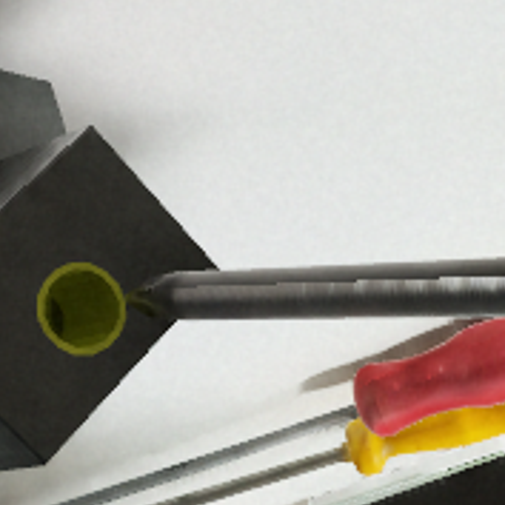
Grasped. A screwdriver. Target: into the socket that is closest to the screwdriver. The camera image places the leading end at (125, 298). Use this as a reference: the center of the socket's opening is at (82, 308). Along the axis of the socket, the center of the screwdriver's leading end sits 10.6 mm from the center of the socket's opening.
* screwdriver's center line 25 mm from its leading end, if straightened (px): (240, 269)
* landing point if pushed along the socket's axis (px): (82, 308)
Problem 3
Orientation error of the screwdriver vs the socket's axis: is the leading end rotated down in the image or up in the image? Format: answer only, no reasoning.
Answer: up
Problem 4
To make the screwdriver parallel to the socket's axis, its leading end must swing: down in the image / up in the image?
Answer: down
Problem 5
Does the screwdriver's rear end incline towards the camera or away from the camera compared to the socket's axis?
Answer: towards
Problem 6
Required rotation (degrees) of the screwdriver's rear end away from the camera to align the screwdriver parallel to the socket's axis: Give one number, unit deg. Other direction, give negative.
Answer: 3
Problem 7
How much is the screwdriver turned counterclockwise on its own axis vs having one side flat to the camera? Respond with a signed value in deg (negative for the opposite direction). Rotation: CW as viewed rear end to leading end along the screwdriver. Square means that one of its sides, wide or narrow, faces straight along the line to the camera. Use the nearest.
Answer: 35
